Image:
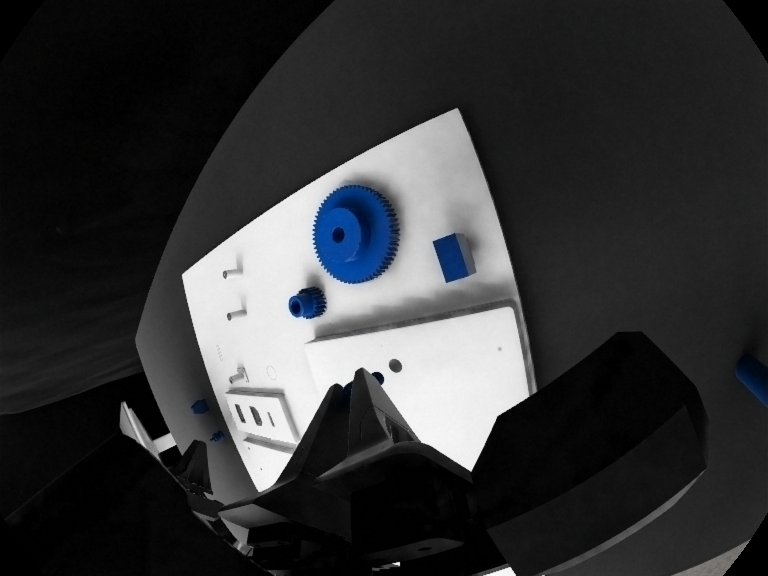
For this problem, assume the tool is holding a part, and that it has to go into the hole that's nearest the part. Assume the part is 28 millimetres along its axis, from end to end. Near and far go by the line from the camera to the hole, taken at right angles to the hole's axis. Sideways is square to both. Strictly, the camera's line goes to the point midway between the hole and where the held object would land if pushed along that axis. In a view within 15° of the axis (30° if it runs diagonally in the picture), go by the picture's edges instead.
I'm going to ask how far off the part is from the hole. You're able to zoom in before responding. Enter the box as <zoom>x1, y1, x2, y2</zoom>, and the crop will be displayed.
<zoom>340, 320, 440, 420</zoom>
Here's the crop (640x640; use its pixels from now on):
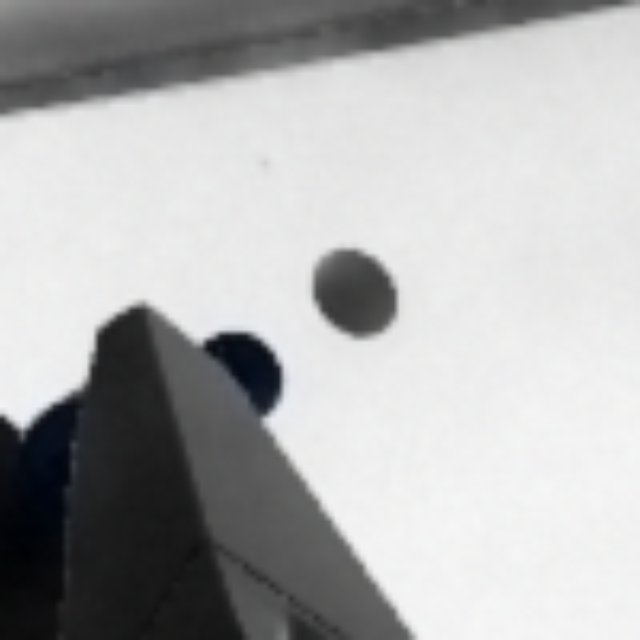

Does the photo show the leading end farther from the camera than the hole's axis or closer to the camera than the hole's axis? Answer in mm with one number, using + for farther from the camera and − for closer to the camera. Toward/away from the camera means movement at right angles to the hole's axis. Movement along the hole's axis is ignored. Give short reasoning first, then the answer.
Leading end at (239, 375), hole at (353, 292)
Gap along the axis ≈ 23.9 mm
Pushed straight in, it lands at (373, 275)
Its miss has a component of 26.0 px closer to the camera
Scale that way ≈ 8.58 px/mm
Offset = 26.0 / 8.58 = 3.0 mm
=> -3.0
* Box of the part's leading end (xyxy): [194, 328, 285, 422]
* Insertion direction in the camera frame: [0.51, -0.15, 0.85]
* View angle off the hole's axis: 37°
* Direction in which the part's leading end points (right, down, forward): [0.34, -0.01, 0.94]
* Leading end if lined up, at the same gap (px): (218, 393)
